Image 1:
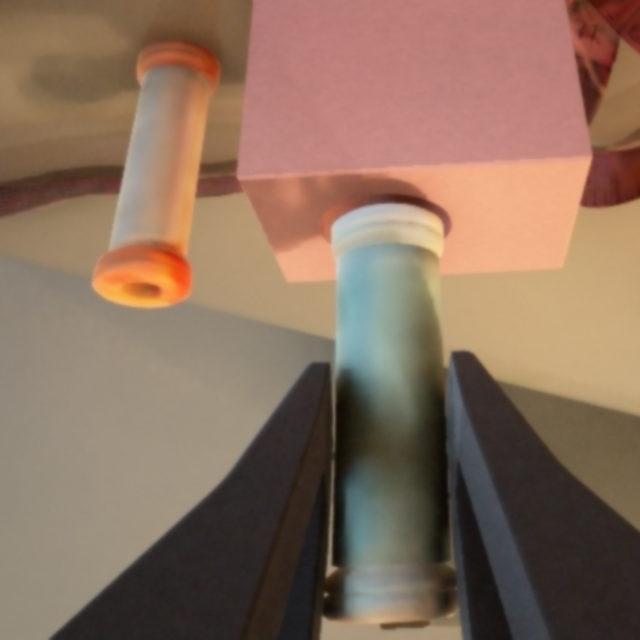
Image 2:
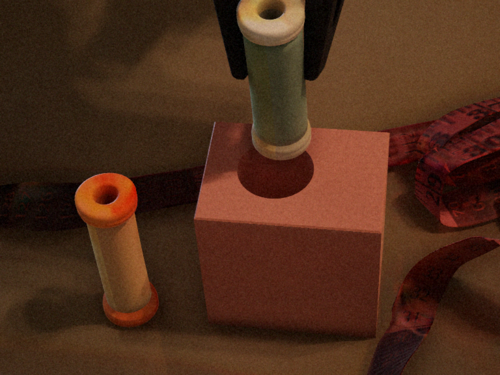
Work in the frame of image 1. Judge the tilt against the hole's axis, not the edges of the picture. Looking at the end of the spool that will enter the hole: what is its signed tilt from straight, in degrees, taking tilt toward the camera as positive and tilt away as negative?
5°
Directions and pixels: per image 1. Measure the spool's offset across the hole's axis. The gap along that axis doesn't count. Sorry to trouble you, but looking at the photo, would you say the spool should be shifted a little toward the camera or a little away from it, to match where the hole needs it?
away
